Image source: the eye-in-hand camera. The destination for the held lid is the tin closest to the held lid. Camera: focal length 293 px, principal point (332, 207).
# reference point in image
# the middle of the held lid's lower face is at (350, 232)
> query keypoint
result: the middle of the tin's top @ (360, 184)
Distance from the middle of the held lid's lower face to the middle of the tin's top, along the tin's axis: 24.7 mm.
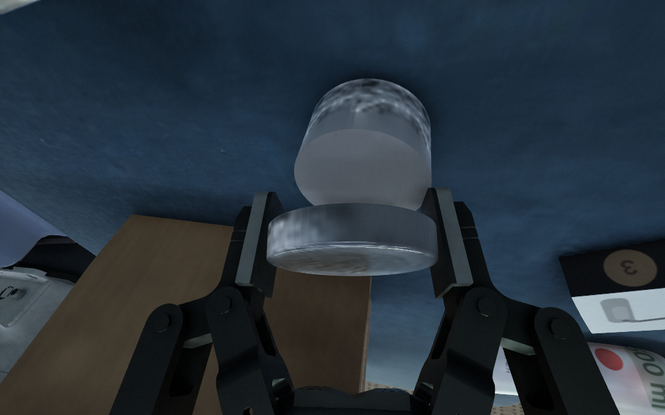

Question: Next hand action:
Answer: Swing the held lid's tail end 9.9° left and 16.1° to the near side, pivoting on its leading end. Then slide it straight on.

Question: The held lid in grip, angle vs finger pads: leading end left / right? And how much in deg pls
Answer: Right, 0.2°
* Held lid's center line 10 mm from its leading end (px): (350, 258)
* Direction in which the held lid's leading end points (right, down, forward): [0.01, -0.94, 0.35]
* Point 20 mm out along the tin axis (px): (353, 222)
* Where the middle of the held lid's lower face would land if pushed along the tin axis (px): (359, 184)
